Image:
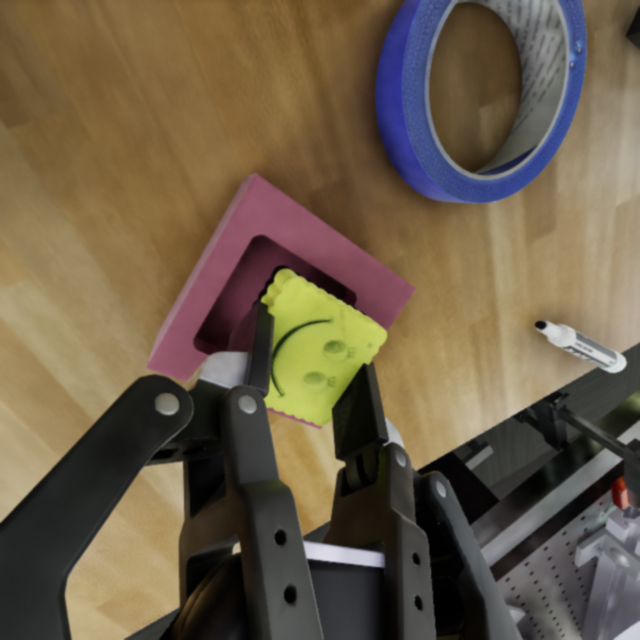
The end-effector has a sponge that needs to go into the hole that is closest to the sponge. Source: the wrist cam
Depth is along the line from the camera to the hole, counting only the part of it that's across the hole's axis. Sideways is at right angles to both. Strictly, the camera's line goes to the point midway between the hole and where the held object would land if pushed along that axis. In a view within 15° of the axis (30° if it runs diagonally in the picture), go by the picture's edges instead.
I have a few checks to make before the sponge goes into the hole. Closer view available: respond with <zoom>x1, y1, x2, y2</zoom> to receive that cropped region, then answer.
<zoom>200, 170, 530, 500</zoom>
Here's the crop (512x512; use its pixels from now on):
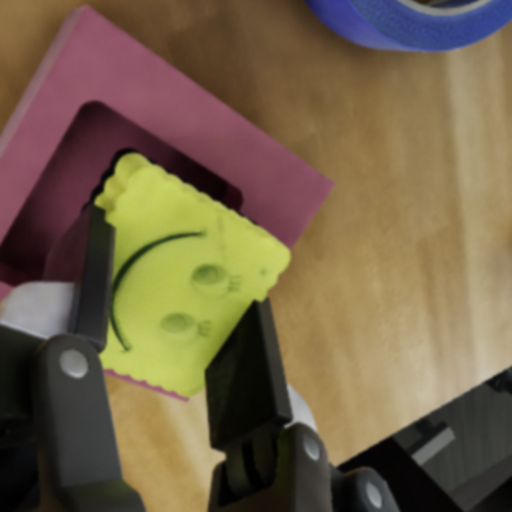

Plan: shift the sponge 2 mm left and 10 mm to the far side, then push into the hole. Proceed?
Not yet. That move goes the wrong way. Shift the sponge 2 mm left and 10 mm to the near side. Then push it straight in.

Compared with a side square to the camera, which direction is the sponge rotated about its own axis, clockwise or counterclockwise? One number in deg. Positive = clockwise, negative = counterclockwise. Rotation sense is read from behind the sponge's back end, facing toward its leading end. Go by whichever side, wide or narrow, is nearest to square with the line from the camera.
-29

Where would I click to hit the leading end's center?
(149, 260)

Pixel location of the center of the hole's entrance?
(123, 232)

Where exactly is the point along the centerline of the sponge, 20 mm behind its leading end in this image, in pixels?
(169, 293)

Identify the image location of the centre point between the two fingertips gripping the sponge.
(163, 269)

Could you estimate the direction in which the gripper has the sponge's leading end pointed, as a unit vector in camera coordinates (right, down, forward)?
[-0.32, -0.36, 0.88]

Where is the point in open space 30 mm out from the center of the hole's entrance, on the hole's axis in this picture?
(149, 277)

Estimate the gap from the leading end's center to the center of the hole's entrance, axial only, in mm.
5 mm

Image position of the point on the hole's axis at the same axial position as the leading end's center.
(126, 238)

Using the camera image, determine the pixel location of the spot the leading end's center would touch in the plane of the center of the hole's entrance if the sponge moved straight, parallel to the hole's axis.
(146, 254)

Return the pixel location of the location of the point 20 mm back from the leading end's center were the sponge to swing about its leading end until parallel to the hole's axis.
(169, 292)
